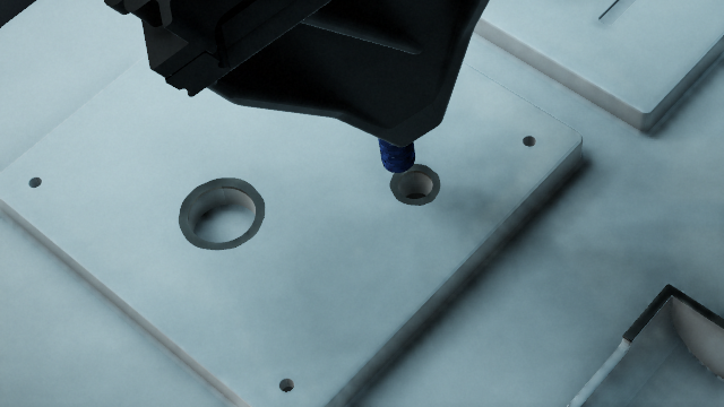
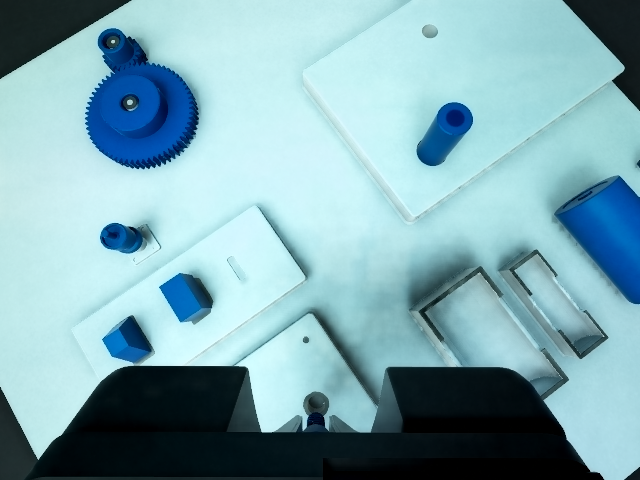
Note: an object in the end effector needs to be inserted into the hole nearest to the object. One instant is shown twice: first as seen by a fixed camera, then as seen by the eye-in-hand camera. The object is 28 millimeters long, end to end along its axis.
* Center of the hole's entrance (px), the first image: [415, 184]
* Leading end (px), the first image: [398, 159]
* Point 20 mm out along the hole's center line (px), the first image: [412, 136]
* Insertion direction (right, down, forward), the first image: [0.07, 0.57, 0.82]
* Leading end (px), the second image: [315, 421]
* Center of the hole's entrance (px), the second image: [316, 404]
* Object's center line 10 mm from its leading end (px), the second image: [315, 429]
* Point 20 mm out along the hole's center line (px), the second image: [314, 417]
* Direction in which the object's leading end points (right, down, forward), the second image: [0.00, 0.12, 0.99]
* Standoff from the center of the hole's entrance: 12.3 mm
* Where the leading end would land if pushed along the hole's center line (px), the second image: [316, 413]
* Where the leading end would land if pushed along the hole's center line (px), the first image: [400, 188]
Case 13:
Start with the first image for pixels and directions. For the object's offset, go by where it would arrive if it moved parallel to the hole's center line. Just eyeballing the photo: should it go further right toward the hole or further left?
It should go further right.
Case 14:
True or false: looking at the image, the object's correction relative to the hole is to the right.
True
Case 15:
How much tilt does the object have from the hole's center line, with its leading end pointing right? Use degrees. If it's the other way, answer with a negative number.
3
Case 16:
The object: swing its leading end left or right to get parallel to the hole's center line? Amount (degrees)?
Left, 3°
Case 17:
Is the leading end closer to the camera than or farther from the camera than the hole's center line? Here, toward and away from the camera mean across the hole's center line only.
Closer
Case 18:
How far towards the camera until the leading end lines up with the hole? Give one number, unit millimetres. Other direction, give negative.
-0.9
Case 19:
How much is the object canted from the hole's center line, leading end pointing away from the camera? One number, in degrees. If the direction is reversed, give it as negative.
2
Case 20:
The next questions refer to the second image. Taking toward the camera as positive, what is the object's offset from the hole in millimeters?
-3.8 mm
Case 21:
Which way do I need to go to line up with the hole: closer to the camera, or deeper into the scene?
Closer to the camera.
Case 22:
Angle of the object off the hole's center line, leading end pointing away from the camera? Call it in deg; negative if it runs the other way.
-3
